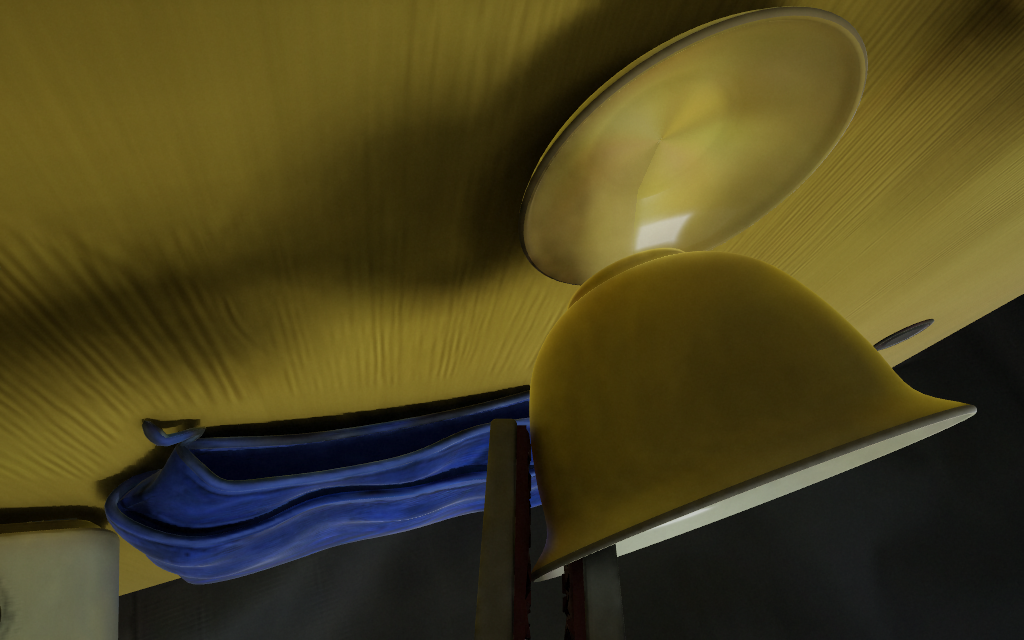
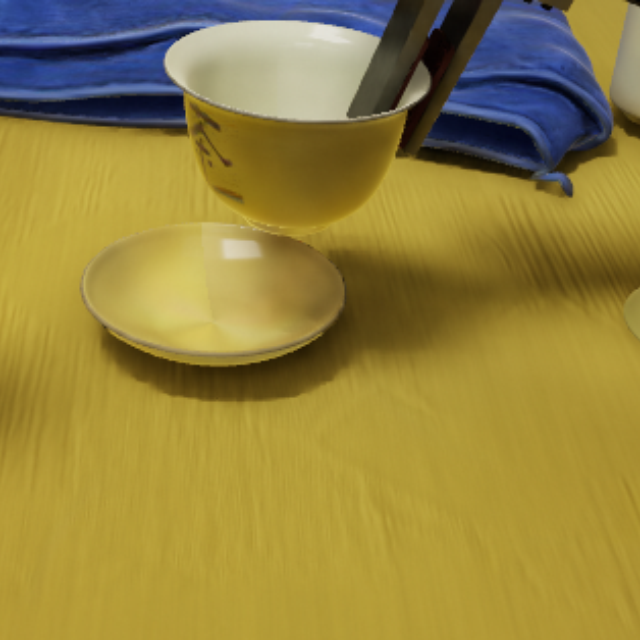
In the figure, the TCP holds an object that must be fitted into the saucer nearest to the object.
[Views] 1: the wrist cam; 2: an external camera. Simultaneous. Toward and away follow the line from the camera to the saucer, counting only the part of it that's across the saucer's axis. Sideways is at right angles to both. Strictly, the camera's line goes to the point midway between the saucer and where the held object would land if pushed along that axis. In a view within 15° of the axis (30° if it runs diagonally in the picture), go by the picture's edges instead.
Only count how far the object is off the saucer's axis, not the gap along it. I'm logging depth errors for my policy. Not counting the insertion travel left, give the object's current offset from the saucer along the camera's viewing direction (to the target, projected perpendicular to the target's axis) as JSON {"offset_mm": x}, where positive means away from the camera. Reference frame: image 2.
{"offset_mm": 11.1}

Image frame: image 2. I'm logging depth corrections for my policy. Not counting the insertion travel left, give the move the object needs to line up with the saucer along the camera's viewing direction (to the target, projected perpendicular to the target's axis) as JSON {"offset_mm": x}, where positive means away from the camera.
{"offset_mm": -11.1}

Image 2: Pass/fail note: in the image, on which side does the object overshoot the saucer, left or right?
Right
